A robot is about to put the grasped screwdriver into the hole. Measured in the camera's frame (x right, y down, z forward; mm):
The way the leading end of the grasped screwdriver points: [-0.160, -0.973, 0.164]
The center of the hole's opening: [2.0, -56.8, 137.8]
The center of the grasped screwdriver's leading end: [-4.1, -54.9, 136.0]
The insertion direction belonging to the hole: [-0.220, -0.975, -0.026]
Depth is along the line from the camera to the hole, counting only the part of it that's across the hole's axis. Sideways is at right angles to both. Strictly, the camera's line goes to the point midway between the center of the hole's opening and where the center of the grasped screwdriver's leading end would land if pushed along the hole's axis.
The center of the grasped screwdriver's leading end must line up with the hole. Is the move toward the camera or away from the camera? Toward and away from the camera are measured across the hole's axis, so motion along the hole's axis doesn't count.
away
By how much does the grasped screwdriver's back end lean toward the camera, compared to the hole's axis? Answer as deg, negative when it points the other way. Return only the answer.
11.2
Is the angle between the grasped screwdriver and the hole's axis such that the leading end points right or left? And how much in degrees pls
right, 2.5°
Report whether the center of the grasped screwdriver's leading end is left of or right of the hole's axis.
left
